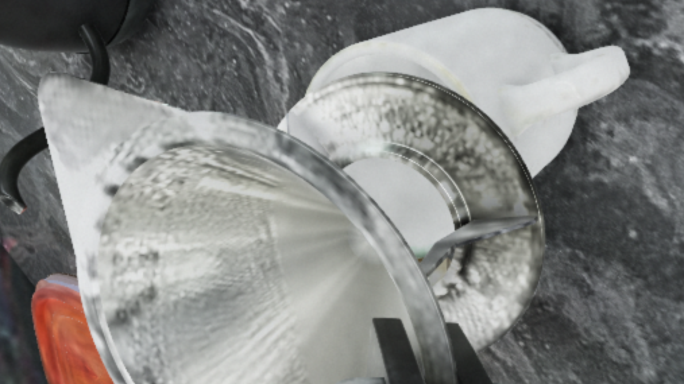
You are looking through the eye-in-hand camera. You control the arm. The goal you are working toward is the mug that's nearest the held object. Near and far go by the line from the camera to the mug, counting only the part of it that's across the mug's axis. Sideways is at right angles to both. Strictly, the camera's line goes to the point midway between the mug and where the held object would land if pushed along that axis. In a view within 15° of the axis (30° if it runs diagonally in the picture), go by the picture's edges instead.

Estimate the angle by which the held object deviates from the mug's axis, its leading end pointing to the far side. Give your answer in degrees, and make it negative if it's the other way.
9.3
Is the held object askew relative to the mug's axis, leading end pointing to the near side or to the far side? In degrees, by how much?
9.3 degrees to the far side
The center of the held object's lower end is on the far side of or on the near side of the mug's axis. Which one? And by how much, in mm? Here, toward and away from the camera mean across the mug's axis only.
3.8 mm to the near side
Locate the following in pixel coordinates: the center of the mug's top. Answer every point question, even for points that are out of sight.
(386, 157)
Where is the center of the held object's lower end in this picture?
(388, 226)
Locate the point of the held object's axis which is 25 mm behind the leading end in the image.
(352, 253)
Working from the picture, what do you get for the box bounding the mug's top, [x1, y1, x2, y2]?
[298, 43, 491, 258]
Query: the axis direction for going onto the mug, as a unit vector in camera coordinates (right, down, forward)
[0.63, -0.41, 0.67]
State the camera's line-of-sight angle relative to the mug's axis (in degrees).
38.7
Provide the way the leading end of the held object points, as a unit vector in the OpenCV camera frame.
[0.52, -0.35, 0.78]
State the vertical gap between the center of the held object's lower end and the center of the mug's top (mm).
23.6
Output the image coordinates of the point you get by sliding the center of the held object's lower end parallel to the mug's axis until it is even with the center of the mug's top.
(424, 200)
